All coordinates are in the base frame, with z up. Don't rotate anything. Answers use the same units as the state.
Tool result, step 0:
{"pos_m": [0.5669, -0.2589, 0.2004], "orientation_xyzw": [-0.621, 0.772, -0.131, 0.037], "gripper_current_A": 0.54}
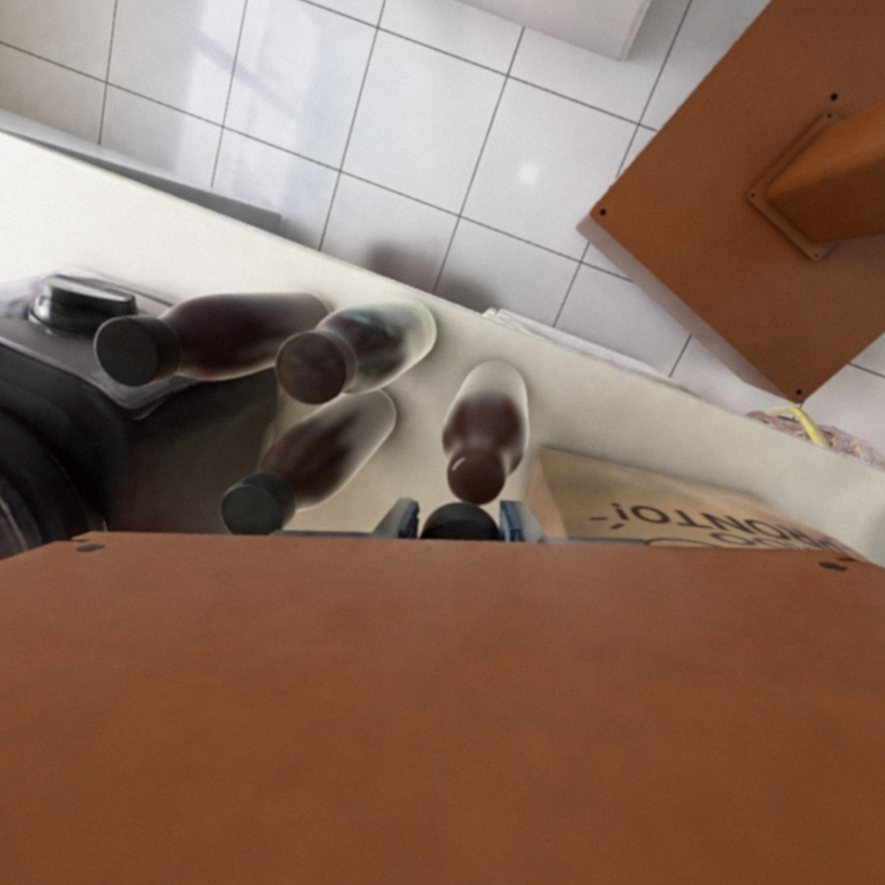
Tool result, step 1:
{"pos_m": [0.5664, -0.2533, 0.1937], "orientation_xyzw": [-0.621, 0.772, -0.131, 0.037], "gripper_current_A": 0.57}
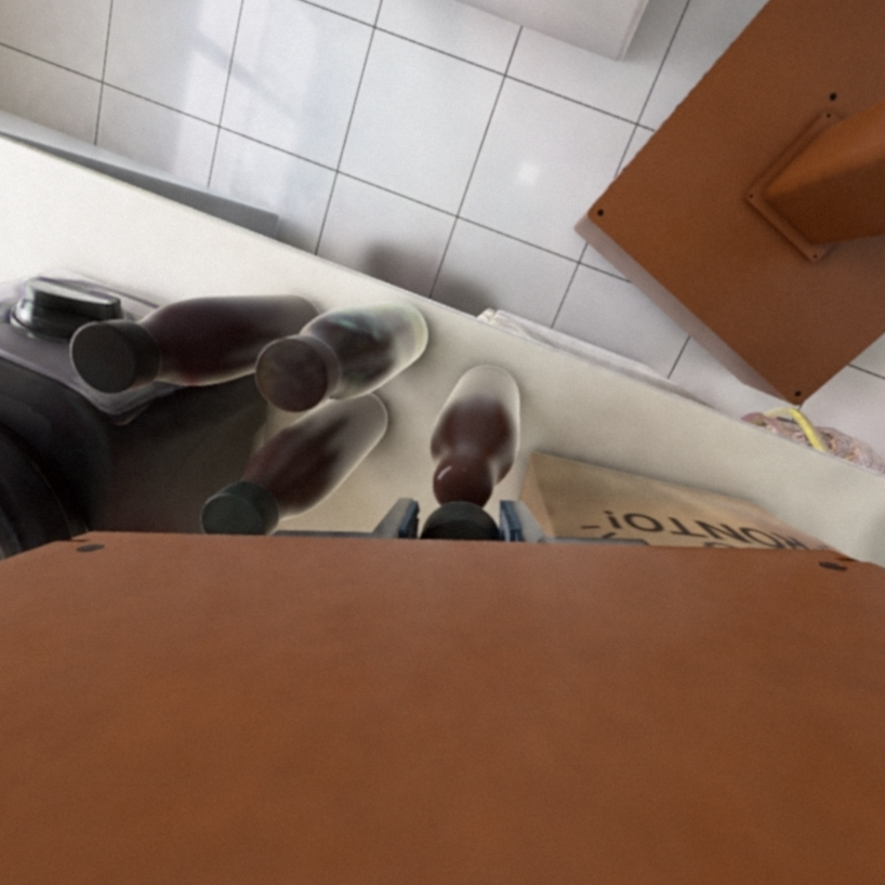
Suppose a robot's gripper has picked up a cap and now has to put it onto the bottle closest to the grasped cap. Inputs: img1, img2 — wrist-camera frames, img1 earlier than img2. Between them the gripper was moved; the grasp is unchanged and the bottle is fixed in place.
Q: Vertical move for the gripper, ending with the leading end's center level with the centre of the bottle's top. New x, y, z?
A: [0.5664, -0.2533, 0.1792]
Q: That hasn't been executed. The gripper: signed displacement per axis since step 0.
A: [-0.0005, 0.0056, -0.0067]
